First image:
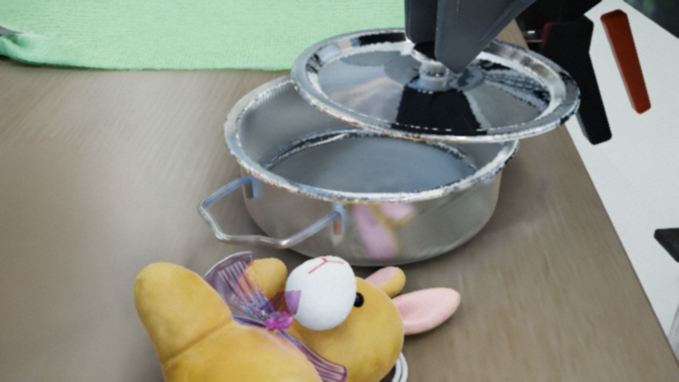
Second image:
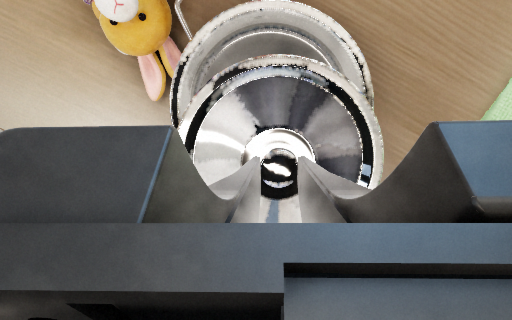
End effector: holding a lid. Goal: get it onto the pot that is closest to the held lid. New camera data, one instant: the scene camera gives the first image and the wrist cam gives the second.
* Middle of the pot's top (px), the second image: [271, 108]
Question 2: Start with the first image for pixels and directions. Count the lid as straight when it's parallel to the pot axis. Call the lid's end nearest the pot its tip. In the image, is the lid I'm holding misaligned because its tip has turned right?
No
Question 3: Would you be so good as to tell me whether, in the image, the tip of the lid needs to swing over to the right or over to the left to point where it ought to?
It needs to swing 3.1° over to the right.
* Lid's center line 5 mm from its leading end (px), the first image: [434, 69]
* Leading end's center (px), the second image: [277, 162]
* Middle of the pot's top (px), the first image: [370, 119]
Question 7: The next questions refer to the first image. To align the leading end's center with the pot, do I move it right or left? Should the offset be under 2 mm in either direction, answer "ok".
Left
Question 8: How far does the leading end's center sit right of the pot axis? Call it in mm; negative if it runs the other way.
20.6
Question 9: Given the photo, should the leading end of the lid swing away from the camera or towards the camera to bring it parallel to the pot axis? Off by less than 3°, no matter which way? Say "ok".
ok
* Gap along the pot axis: 7.2 mm
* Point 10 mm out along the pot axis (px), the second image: [272, 109]
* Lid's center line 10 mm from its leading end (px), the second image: [278, 168]
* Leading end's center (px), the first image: [432, 83]
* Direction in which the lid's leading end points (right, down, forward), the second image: [0.01, -0.24, 0.97]
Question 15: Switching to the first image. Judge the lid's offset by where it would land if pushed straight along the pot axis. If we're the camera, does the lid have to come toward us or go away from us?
toward us
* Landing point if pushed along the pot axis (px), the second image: [276, 159]
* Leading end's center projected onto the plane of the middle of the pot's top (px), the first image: [431, 102]
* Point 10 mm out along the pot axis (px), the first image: [371, 92]
